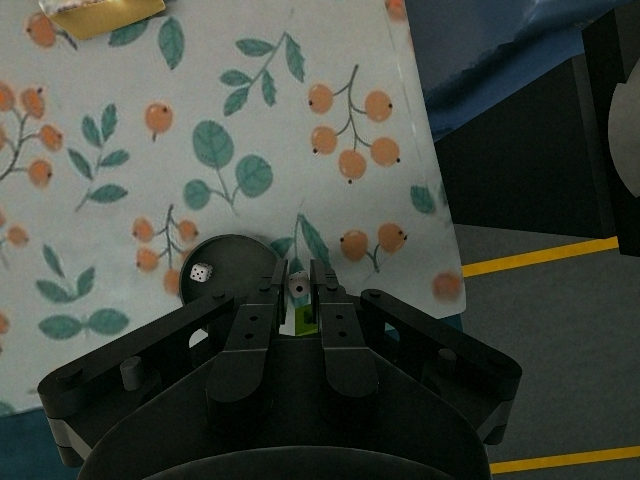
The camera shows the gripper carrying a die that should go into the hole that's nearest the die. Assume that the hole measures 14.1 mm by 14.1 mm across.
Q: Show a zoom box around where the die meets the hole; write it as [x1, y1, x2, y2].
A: [250, 260, 350, 360]
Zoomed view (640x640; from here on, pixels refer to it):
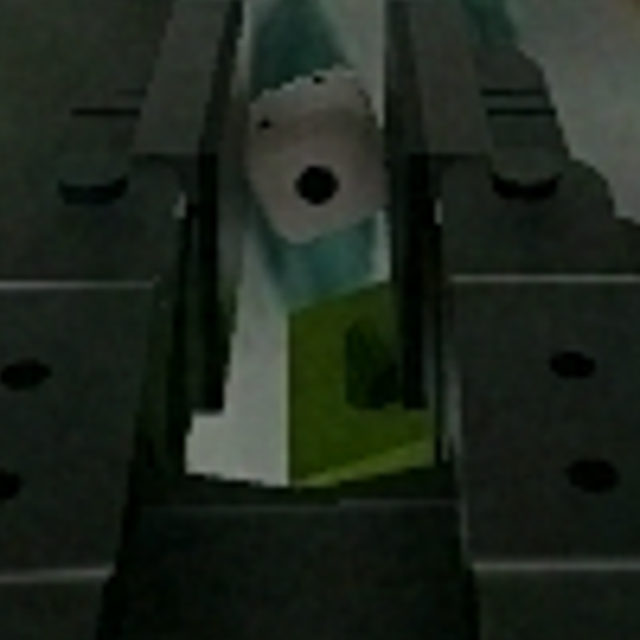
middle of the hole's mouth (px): (409, 347)
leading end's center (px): (342, 205)
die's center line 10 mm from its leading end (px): (301, 120)
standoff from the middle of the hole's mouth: 16.8 mm
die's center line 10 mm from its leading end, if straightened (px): (305, 124)
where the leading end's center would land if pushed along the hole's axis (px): (401, 333)
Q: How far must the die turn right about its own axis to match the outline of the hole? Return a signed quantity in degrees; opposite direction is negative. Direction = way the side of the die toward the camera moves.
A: 0
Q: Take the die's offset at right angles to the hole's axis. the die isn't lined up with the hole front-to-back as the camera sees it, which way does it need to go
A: forward, toward the camera
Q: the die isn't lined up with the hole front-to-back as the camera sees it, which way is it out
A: back, away from the camera
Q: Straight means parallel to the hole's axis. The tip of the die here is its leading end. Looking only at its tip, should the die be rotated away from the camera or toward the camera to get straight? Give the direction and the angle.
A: Away from the camera, 6°
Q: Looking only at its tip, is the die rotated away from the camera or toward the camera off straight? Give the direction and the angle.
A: Toward the camera, 6°
